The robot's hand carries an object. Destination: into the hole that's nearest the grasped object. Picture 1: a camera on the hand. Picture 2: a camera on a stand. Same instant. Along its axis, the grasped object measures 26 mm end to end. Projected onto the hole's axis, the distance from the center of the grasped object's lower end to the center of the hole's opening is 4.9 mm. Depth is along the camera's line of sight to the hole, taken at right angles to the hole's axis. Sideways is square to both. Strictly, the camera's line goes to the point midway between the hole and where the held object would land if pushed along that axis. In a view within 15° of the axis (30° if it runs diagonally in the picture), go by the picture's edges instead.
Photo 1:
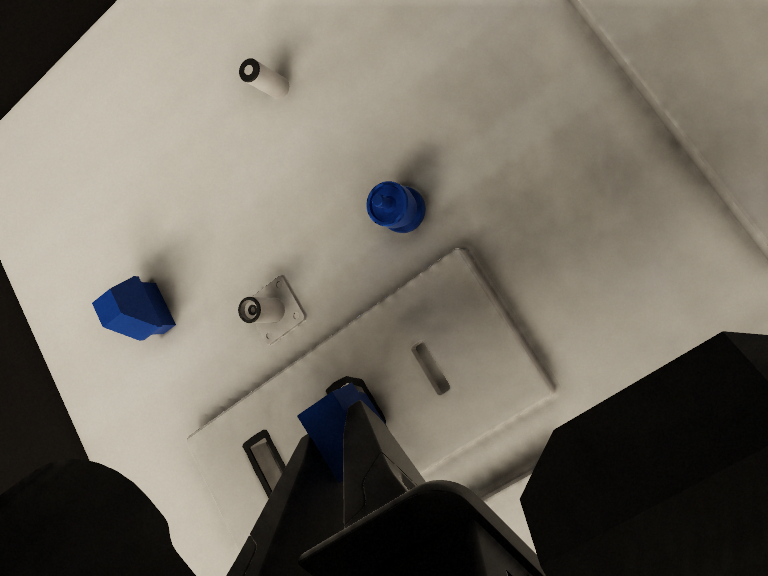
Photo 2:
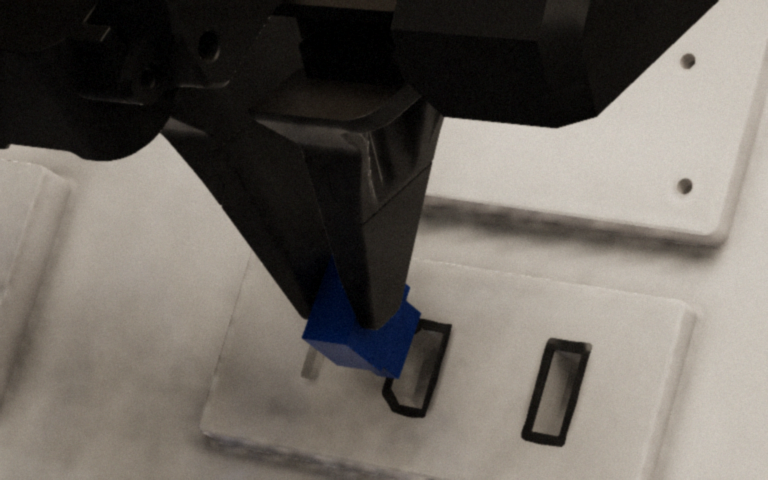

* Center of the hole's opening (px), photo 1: (358, 411)
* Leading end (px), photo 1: (366, 417)
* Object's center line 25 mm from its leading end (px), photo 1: (336, 436)
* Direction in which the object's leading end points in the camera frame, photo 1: [0.29, -0.02, 0.96]
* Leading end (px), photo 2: (395, 343)
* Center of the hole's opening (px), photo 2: (414, 367)
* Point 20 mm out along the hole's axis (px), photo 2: (372, 341)
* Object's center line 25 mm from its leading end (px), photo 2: (340, 299)
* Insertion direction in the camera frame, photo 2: [0.48, 0.32, 0.82]
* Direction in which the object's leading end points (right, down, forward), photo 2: [0.49, 0.42, 0.76]
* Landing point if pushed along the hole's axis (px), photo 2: (405, 350)
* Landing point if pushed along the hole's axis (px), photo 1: (372, 415)

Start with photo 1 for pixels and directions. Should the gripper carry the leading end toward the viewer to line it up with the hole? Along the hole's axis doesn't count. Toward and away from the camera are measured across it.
No

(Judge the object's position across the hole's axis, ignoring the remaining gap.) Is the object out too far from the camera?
No

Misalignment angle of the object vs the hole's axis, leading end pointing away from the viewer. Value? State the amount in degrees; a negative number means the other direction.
4

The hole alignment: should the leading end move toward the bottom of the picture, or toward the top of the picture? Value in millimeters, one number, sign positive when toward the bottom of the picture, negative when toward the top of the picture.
-3

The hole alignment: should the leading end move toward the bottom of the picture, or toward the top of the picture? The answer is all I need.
Up

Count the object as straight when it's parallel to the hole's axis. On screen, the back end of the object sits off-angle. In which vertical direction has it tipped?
Down

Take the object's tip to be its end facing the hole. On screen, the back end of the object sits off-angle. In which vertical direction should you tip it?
Up

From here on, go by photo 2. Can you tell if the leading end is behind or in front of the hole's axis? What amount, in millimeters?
Behind, 4 mm

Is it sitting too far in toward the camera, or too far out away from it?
Too far out away from it
